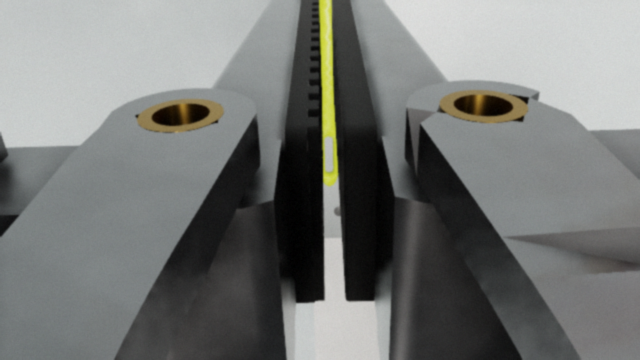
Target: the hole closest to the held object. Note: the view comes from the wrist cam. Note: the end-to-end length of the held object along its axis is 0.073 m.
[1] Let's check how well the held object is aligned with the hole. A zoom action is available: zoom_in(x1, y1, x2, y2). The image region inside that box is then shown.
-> zoom_in(210, 30, 460, 280)
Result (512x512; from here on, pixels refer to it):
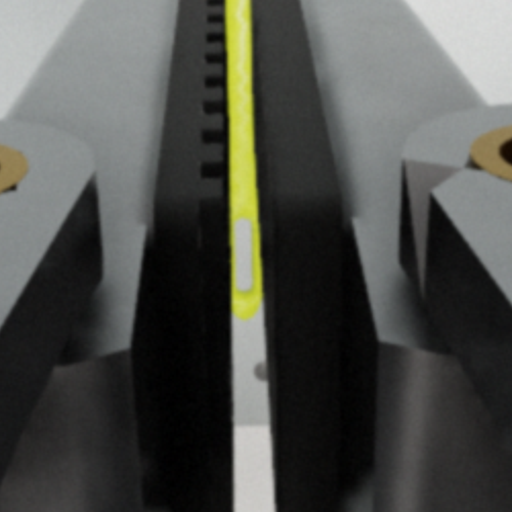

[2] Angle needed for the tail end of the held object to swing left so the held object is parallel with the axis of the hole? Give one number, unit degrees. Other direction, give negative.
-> 0

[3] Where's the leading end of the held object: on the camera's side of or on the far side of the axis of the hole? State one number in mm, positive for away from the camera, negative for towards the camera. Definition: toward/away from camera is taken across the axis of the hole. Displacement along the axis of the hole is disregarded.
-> -1
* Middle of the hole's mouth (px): (281, 370)
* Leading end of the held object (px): (244, 318)
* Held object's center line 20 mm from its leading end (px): (241, 141)
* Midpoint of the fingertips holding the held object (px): (238, 32)
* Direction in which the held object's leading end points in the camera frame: [0.03, 0.87, 0.49]
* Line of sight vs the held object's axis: 60°
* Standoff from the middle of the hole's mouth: 7 mm
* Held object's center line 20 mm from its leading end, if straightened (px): (241, 139)
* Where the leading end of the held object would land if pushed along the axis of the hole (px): (245, 373)
